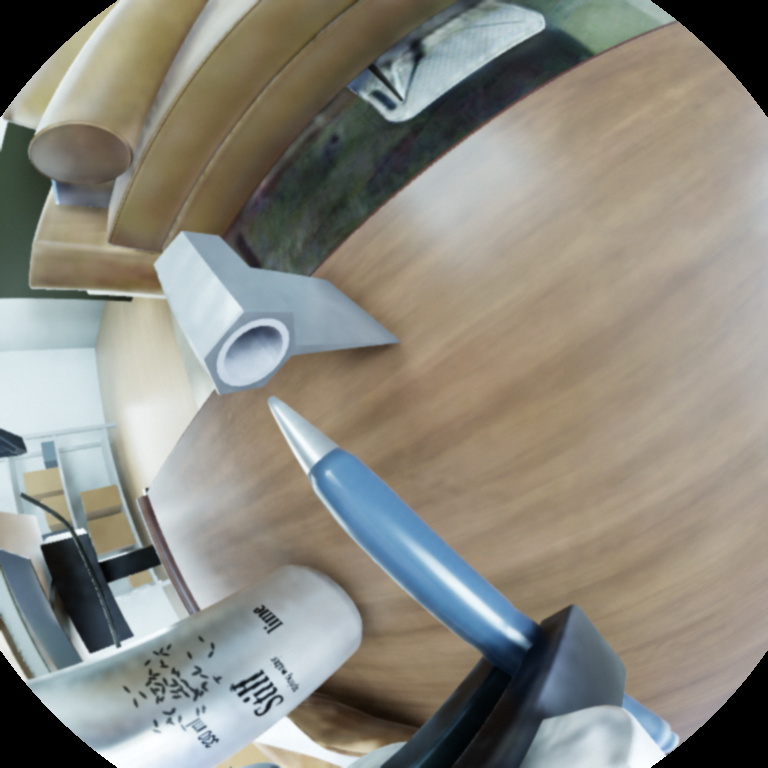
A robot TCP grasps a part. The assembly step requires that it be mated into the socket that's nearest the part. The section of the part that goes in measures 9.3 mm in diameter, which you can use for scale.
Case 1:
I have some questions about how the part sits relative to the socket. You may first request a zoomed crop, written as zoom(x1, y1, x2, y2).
zoom(130, 280, 420, 570)
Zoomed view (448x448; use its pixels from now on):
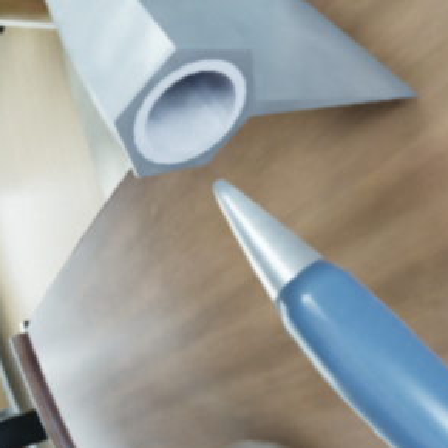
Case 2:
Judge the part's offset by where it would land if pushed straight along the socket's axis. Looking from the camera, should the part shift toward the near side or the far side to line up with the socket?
Near side
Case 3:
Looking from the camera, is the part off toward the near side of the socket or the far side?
Far side
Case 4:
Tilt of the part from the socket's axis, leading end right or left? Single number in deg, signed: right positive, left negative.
-1
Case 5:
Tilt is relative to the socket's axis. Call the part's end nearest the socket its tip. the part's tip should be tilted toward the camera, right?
no
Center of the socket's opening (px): (192, 114)
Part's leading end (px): (215, 181)
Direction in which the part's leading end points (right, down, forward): [-0.69, -0.68, 0.26]
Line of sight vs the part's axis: 63°
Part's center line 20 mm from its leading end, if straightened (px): (327, 317)
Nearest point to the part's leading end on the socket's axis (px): (231, 164)
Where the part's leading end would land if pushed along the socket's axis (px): (177, 130)
